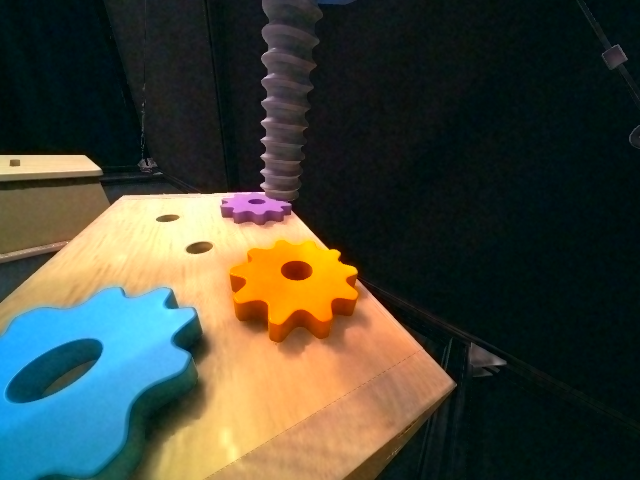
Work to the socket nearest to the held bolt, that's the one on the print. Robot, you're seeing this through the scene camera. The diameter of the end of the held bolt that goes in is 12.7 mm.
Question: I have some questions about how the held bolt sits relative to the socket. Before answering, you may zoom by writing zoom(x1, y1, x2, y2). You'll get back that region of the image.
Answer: zoom(80, 0, 470, 390)
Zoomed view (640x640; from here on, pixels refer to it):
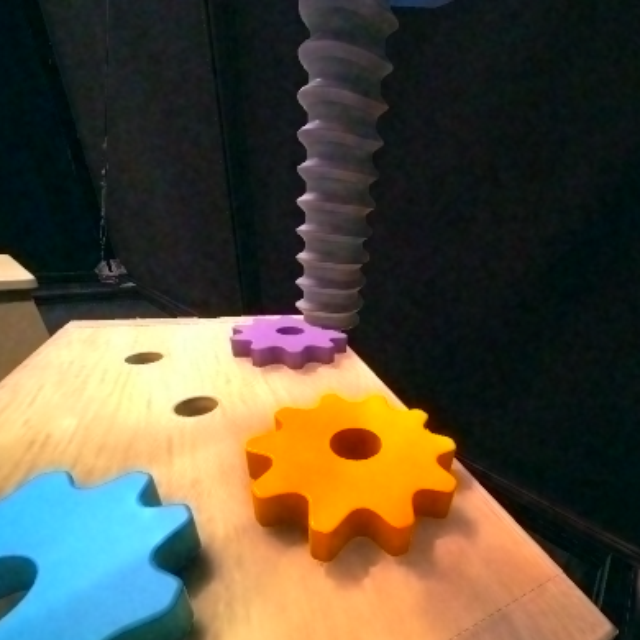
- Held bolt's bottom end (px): (331, 320)
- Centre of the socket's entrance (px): (356, 442)
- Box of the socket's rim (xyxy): [329, 427, 381, 460]
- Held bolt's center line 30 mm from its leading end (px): (346, 118)
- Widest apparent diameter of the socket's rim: 52 px
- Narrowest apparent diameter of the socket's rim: 32 px
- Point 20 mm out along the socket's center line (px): (360, 373)
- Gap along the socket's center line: 33 mm
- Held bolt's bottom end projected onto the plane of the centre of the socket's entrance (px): (330, 455)

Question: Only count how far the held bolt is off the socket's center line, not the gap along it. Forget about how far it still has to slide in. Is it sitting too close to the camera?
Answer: Yes

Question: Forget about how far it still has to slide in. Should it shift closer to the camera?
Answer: No

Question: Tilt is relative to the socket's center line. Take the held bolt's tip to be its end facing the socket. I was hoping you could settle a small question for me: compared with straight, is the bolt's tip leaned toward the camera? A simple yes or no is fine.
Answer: No

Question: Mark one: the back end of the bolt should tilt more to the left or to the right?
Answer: left
